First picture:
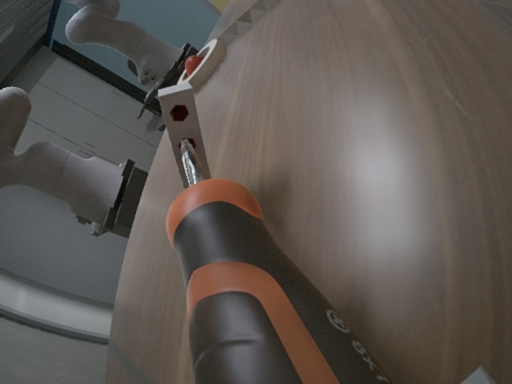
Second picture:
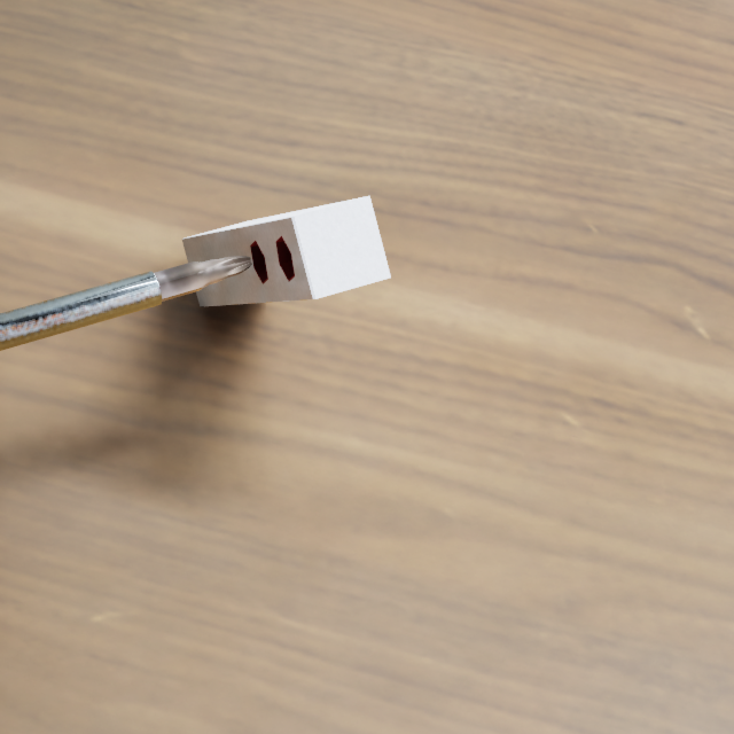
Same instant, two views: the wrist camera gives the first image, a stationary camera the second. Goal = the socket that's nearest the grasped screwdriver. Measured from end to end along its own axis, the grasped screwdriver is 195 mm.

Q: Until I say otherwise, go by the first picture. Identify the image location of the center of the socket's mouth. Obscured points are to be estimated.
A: (187,145)

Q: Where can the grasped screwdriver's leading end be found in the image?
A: (184,140)

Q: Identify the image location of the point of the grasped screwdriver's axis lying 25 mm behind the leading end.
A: (190,158)

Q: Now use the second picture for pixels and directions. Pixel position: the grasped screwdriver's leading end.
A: (250,260)

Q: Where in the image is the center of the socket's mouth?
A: (259,262)

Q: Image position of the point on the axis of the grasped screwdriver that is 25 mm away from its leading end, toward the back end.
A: (153,288)

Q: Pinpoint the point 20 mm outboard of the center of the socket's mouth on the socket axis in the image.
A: (182,283)

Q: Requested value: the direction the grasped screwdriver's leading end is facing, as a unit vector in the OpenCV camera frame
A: [0.90, -0.28, 0.34]

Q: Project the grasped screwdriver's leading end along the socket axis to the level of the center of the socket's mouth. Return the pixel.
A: (264,256)

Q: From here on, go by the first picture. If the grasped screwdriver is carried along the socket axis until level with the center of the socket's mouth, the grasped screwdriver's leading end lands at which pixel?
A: (183,138)

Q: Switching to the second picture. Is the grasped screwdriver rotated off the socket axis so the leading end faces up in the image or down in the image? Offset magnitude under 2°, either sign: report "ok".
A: ok

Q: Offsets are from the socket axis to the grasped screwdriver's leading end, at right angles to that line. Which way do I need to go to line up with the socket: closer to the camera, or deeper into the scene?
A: Deeper into the scene.

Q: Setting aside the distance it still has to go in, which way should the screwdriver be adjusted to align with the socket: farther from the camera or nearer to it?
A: Farther

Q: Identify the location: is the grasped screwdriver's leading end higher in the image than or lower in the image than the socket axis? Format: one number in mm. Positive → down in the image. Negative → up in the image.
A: -1

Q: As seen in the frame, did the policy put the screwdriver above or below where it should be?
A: Above

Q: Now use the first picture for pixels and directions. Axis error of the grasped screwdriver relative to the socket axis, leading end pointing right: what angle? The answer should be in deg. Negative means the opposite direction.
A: -0.6
